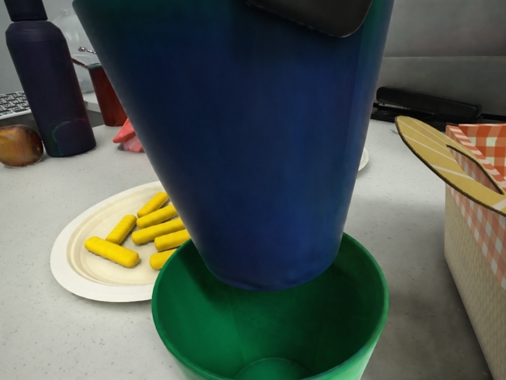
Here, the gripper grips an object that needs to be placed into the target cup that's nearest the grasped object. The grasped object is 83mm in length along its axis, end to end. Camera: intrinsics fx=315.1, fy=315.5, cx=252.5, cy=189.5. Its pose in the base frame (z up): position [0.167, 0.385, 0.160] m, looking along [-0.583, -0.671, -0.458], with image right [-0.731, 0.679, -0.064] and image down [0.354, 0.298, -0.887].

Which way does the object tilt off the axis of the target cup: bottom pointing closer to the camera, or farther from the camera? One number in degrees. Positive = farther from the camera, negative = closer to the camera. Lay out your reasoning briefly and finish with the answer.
If it were straight, the object would be seen about 53° from end-on
It's seen about 53° from end-on
Its upper end leans 53 - 53 = 0°
Answer: 0
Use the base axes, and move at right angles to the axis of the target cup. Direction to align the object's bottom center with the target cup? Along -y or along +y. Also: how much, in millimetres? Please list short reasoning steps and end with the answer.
Move right ≈ -1.6 mm, along [-0.73, 0.69, 0.00]
Move farther from the camera ≈ -13.6 mm, along [-0.69, -0.73, 0.00]
y: -1.6 × 0.69 + -13.6 × -0.73 = 8.8 mm
Answer: 8.8 mm +y
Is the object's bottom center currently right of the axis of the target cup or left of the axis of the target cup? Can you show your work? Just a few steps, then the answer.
Bottom at (270, 241), target cup at (267, 273)
Gap along the axis ≈ 3.6 mm
Pushed straight in, it lands at (270, 248)
Its miss has a component of 4.5 px right
Scale that way ≈ 2.72 px/mm
Offset = 4.5 / 2.72 = 1.7 mm
Answer: right
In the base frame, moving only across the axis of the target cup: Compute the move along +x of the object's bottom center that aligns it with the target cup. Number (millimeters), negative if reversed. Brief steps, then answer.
Move right ≈ -1.6 mm, along [-0.73, 0.69, 0.00]
Move farther from the camera ≈ -13.6 mm, along [-0.69, -0.73, 0.00]
x: -1.6 × -0.73 + -13.6 × -0.69 = 10.6 mm
Answer: 10.6
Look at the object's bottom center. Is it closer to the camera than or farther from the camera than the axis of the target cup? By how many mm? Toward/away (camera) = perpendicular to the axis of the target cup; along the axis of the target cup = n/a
13.6 mm farther
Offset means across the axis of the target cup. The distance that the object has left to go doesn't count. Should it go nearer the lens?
Yes
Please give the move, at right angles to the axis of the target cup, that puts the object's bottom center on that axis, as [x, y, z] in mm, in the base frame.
[10.5, 8.7, 0.0]
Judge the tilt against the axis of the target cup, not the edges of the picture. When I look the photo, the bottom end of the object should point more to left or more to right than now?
left
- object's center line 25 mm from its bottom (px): (262, 183)
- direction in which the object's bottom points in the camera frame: [0.13, 0.87, 0.47]
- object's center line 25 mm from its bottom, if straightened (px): (267, 182)
